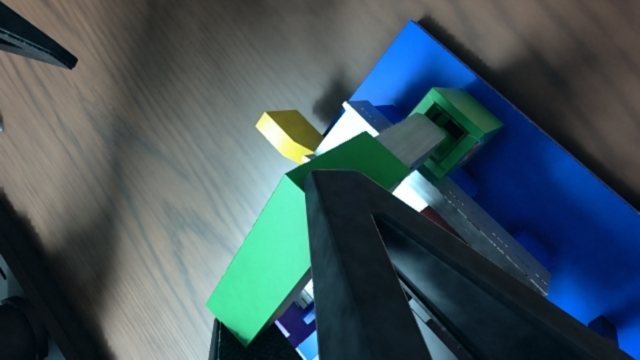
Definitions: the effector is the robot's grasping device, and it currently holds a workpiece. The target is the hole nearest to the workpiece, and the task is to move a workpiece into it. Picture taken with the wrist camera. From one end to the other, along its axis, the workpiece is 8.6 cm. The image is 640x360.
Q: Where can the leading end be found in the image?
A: x=426, y=133
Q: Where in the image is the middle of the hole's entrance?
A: x=436, y=134
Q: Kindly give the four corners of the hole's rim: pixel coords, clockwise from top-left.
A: x=435, y=103, x=467, y=132, x=437, y=164, x=407, y=135
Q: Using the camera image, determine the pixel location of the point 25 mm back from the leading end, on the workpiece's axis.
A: x=399, y=152
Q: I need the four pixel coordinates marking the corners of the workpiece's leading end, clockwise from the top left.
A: x=423, y=112, x=447, y=132, x=428, y=154, x=406, y=134
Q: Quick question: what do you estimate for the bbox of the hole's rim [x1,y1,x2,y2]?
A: [407, 103, 467, 164]
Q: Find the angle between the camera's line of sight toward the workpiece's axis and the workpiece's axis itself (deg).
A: 25.5°
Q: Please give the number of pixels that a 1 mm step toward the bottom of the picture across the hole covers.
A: 2.6
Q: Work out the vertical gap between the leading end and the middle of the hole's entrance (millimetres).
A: 1.8 mm
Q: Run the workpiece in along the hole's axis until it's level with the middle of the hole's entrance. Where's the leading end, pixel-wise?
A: x=427, y=133
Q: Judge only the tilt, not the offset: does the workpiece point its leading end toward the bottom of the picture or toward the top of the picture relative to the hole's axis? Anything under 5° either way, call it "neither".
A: up
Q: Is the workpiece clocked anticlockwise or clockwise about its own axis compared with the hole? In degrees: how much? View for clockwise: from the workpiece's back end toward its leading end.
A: anticlockwise, 1.1°
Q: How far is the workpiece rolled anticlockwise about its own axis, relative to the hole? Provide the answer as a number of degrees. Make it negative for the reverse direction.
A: 1.1
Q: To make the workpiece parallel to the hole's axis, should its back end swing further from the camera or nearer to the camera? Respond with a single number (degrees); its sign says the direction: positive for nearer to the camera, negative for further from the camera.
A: 7.3
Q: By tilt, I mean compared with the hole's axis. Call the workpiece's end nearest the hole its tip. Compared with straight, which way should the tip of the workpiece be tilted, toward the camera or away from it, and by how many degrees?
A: Away from the camera, 7.3°
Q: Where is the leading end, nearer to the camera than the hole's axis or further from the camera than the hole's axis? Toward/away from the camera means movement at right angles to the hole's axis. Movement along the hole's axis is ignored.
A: further
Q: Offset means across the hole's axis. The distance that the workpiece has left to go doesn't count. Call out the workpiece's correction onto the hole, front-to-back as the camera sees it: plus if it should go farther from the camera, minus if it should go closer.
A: -3.3 mm
